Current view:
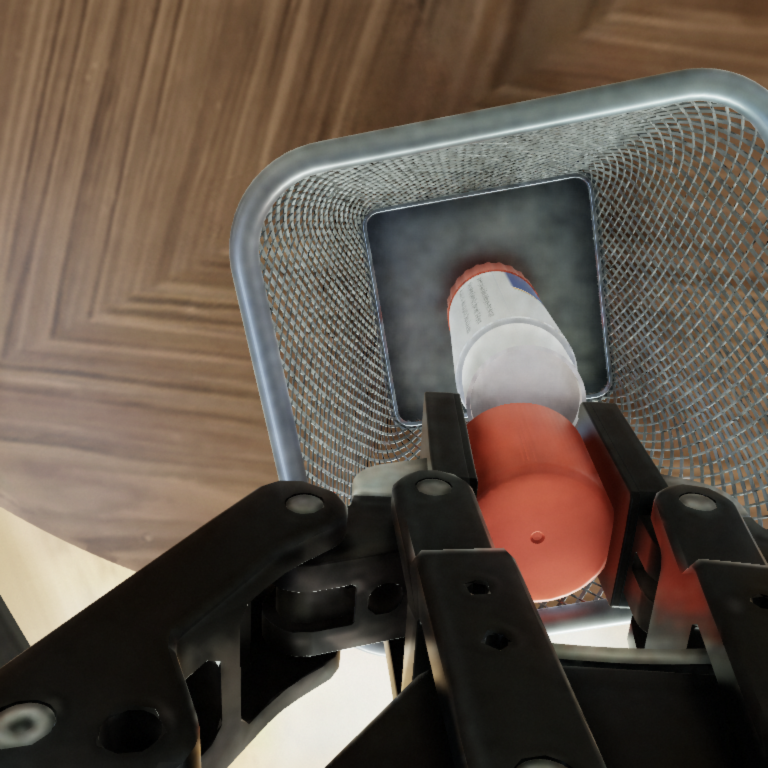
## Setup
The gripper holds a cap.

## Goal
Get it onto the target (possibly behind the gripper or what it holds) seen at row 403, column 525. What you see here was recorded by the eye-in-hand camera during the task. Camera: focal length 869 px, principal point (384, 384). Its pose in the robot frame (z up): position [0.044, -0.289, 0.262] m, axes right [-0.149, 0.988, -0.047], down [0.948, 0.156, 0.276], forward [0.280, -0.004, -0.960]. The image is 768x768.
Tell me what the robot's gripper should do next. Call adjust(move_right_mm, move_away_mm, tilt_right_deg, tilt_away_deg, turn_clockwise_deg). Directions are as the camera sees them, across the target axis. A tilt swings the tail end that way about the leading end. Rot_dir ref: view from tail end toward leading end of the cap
adjust(5.2, -10.3, 0, -6, 0)
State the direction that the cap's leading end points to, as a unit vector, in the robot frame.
[-0.09, -0.05, -0.99]
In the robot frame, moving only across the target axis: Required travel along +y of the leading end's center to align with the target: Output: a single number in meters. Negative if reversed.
0.000
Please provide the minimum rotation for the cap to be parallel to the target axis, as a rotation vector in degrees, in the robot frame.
[3, -5, 0]
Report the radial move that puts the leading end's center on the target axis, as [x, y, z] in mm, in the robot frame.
[-11.6, -0.1, 0.0]
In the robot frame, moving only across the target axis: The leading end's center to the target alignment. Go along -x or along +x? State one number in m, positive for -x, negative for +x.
0.012
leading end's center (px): (517, 466)
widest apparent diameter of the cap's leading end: 140 px
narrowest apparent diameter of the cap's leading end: 123 px
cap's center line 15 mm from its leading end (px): (528, 505)
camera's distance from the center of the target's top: 17.0 cm
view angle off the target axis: 18.4 degrees
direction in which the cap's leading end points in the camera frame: [0.01, -0.37, 0.93]
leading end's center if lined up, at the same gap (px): (528, 409)
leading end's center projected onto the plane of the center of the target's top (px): (514, 458)
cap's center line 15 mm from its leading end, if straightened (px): (525, 497)
